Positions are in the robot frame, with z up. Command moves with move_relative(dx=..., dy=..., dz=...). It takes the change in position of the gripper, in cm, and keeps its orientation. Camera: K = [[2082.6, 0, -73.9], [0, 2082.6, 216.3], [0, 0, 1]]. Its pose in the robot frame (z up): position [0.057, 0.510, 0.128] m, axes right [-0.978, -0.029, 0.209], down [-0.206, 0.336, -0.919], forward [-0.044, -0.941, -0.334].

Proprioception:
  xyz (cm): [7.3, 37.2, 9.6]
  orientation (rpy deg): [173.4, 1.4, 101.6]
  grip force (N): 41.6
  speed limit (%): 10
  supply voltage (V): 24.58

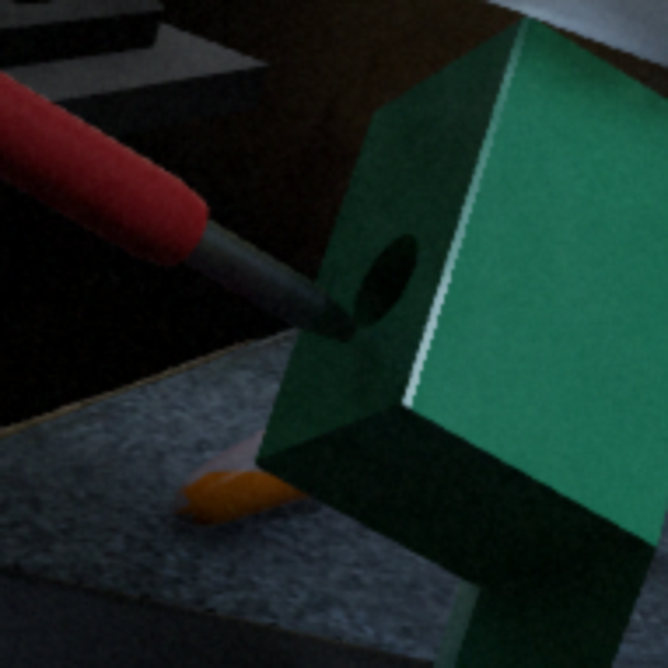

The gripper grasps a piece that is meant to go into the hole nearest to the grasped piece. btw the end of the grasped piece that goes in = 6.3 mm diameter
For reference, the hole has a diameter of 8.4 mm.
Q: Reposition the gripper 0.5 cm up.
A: move_relative(dx=0.0, dy=0.0, dz=0.5)

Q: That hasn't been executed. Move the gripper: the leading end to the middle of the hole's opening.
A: move_relative(dx=-0.2, dy=-0.3, dz=0.4)
